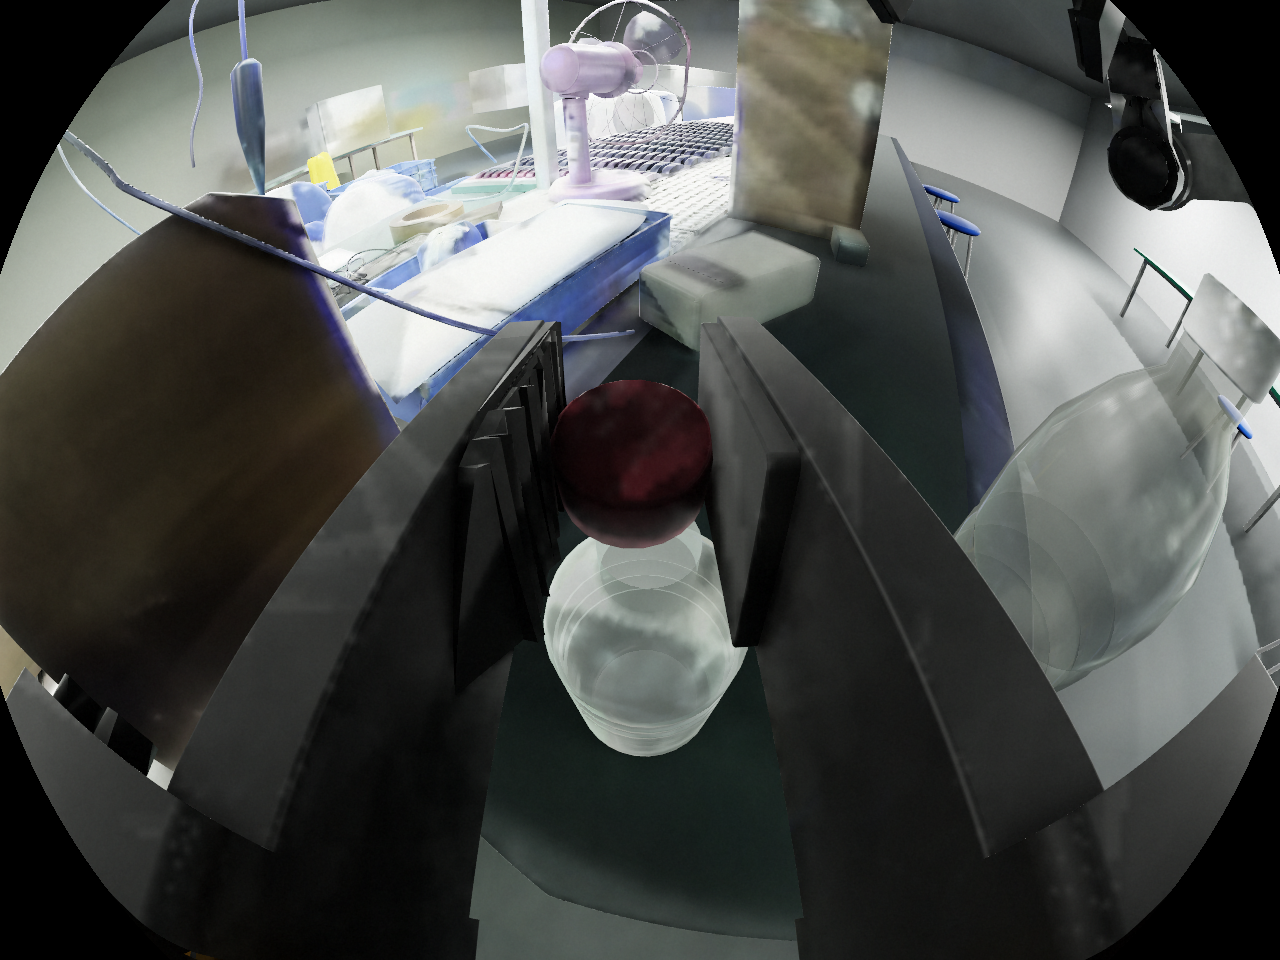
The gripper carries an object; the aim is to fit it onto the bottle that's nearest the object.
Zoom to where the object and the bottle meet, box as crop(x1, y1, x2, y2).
crop(510, 330, 790, 610)
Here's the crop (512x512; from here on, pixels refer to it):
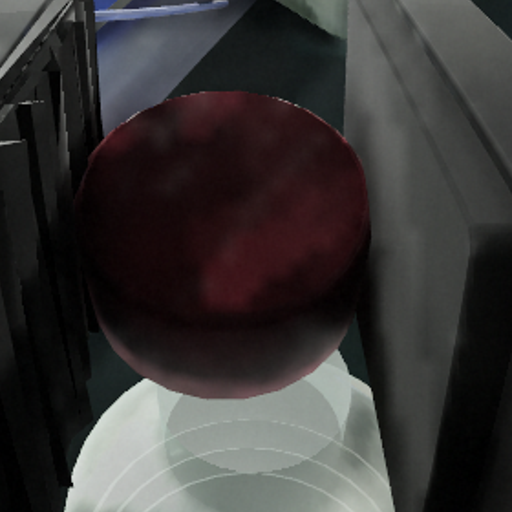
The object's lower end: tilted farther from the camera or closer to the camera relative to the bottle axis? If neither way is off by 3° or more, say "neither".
farther
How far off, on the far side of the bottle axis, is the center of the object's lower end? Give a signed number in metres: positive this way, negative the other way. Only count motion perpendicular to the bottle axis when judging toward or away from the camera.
-0.0005
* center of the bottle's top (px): [254, 385]
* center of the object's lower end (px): [225, 283]
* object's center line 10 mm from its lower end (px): [223, 220]
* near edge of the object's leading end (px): [225, 405]
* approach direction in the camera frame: [0.01, 0.66, 0.76]
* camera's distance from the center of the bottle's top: 9.6 cm
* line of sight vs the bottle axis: 33°
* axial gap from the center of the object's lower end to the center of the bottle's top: 0.0184 m
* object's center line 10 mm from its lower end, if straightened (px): [223, 208]
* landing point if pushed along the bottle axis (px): [228, 389]
